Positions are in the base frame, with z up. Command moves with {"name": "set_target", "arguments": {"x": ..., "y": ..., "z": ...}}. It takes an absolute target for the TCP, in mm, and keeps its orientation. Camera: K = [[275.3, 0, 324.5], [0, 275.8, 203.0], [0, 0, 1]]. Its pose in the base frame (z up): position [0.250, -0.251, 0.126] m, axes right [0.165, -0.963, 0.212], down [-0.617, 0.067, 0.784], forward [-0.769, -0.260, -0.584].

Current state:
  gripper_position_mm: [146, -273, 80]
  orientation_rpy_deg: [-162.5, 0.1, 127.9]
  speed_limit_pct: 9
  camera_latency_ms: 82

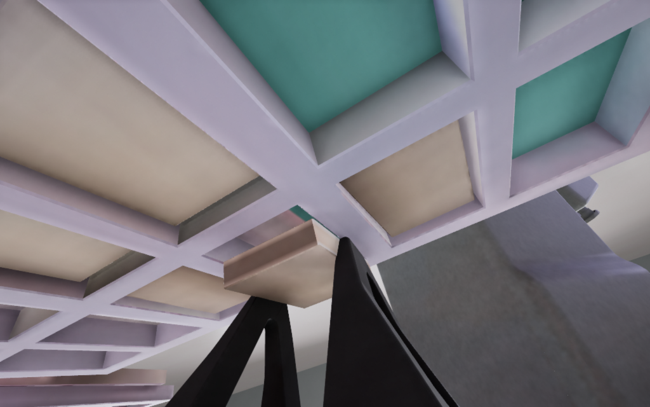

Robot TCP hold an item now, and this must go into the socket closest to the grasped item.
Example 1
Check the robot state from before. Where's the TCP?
[146, -273, 80]
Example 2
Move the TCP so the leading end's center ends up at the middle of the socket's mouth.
{"name": "set_target", "arguments": {"x": 147, "y": -269, "z": 78}}
